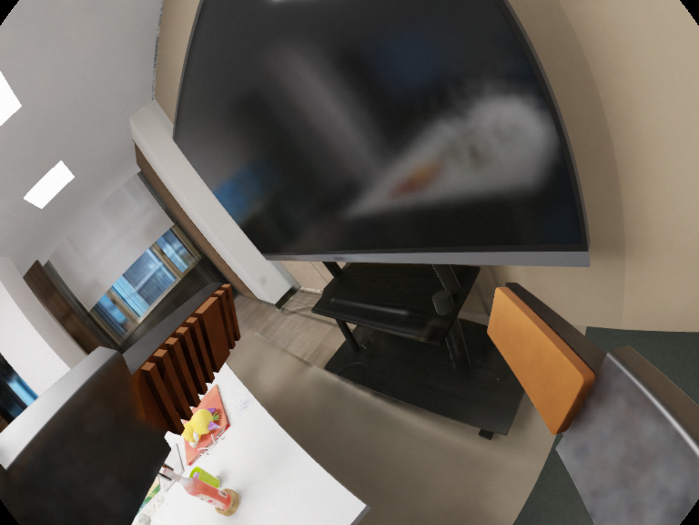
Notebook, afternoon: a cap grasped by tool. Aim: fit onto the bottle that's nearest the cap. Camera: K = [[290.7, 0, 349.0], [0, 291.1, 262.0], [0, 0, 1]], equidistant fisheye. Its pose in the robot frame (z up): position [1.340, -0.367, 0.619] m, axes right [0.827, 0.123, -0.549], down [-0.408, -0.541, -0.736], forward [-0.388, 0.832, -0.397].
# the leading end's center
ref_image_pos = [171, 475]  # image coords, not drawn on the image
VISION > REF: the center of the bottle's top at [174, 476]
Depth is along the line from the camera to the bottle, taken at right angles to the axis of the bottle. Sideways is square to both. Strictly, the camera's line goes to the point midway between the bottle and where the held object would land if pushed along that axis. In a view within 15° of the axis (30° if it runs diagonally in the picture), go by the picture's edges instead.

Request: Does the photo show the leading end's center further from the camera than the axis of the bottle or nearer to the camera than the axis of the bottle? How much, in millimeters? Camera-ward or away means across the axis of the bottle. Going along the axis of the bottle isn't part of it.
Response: Unclear from this view: somewhere between 14.0 mm nearer and 15.0 mm further. A closer look or another angle would help.

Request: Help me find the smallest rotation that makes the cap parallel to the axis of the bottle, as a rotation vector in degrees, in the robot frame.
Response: [2, -5, 0]

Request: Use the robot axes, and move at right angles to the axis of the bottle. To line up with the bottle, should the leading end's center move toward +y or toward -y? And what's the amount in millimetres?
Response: Hard to tell from this view: probably between 2.0 mm -y and 13.0 mm +y. I'd look again from closer, or from another side.
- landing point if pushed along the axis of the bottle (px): [173, 476]
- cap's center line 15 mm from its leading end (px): [167, 472]

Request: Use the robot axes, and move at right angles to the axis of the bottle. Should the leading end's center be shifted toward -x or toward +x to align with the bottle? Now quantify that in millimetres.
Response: Hard to tell from this view: probably between 19.0 mm -x and 10.0 mm +x. A closer look or another angle would help.

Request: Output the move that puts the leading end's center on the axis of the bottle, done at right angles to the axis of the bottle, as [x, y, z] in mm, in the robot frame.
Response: [1.9, 1.7, 0.0]

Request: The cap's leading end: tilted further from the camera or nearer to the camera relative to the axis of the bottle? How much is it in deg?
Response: further, 5 degrees

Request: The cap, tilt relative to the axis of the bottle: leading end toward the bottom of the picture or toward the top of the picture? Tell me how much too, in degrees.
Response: down, 2 degrees

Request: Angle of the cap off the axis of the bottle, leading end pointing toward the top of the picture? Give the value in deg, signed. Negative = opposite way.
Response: -2
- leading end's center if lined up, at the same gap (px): [171, 474]

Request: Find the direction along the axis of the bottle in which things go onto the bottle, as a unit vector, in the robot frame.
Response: [0.00, 0.00, -1.00]
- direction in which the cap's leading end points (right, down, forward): [0.46, 0.79, 0.41]
